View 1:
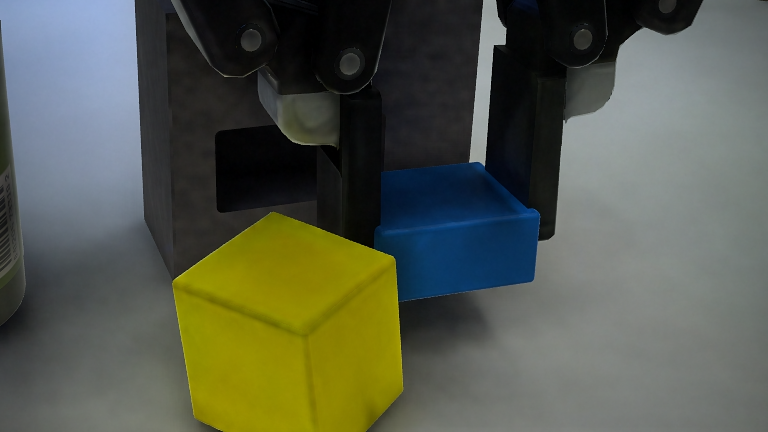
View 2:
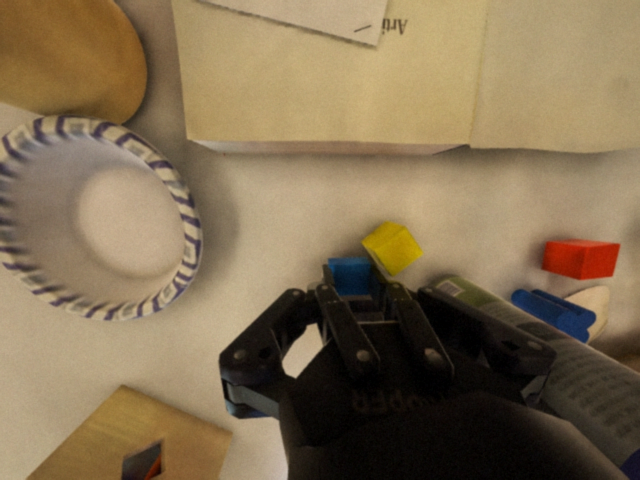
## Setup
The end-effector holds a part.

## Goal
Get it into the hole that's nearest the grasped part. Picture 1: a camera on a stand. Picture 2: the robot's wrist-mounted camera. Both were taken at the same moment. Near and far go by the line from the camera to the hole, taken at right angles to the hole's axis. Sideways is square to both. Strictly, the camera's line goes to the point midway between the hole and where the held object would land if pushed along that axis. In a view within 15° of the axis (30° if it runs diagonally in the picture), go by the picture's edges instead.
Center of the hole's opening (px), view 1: (302, 162)
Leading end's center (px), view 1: (405, 201)
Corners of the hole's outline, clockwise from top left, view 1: (215, 131), (386, 111), (382, 191), (216, 213)
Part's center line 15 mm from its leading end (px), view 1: (432, 229)
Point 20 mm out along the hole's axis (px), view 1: (332, 204)
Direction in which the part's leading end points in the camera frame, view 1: [-0.37, -0.40, 0.84]
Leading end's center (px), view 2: (347, 291)
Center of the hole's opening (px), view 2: (371, 305)
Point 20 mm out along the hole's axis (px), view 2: (372, 284)
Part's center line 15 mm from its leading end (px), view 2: (348, 275)
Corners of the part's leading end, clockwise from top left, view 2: (327, 287), (365, 285), (369, 295), (328, 296)
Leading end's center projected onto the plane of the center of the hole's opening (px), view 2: (347, 302)
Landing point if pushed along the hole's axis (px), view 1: (386, 178)
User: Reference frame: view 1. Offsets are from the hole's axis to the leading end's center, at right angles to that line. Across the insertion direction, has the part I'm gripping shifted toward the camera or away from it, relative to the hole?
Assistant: It has shifted away from the camera.
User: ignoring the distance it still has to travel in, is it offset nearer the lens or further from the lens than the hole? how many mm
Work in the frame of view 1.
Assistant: further from the lens, 16.9 mm
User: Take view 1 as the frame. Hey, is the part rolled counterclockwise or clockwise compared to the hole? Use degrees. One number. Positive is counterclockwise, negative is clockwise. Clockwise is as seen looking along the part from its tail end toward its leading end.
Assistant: -1
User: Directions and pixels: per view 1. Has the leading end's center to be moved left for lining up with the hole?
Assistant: Yes
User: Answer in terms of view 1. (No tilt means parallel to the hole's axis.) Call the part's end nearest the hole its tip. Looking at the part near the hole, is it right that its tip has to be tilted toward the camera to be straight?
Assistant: Yes
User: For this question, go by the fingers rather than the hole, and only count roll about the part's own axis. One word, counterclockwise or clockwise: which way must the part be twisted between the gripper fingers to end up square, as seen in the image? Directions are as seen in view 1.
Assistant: counterclockwise
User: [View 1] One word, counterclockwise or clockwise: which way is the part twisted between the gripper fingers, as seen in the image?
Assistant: clockwise
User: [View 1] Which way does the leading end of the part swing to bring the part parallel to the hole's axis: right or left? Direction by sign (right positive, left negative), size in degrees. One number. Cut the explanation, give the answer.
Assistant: 2
